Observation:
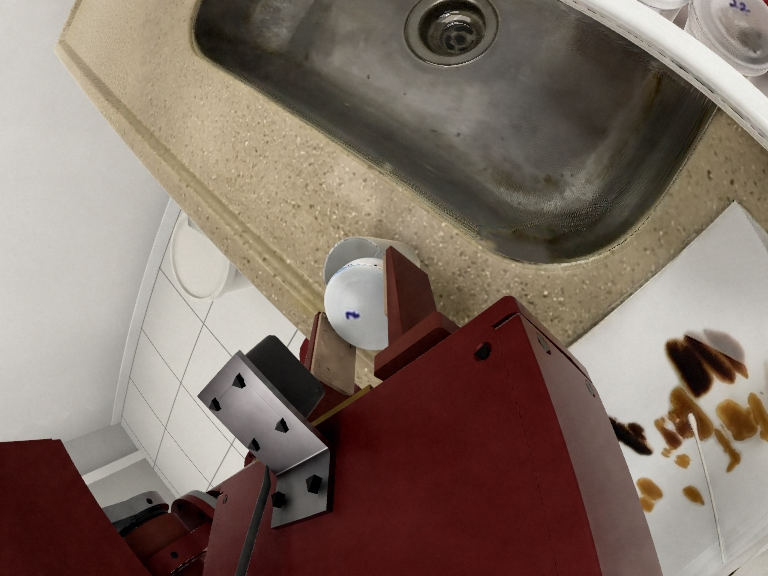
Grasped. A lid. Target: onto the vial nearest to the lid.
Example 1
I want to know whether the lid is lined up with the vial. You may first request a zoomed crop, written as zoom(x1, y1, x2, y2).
zoom(280, 160, 510, 390)
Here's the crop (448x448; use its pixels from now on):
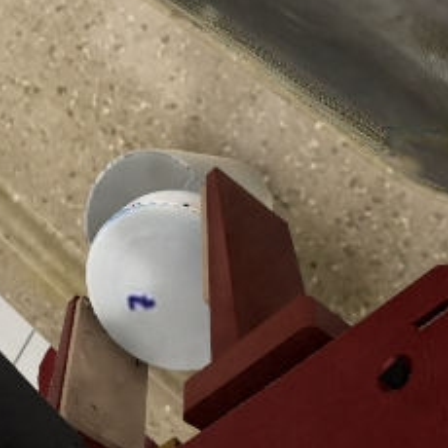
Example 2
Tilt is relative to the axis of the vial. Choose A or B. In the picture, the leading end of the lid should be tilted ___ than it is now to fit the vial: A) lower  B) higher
A
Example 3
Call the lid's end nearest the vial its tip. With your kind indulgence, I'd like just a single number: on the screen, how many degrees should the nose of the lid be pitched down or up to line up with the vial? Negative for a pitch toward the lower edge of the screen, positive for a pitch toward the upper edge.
-14°
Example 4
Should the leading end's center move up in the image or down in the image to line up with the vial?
Up
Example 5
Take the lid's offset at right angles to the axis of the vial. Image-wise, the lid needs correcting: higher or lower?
Higher
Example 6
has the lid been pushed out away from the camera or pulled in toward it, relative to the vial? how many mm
pulled in toward the camera, 10.0 mm
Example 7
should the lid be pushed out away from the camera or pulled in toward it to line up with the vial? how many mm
pushed out away from the camera, 10.0 mm
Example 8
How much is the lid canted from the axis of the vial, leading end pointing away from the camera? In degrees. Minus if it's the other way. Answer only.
+2
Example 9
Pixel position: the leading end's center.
(181, 275)
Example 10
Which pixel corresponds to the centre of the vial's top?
(146, 224)
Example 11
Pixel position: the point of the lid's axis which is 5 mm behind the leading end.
(174, 282)
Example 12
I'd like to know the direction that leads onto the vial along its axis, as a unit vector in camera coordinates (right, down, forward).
[0.41, -0.11, 0.91]
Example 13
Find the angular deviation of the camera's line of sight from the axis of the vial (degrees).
29
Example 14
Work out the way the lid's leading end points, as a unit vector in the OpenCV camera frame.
[0.30, -0.33, 0.89]
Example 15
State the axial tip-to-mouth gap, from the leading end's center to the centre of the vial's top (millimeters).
7.5
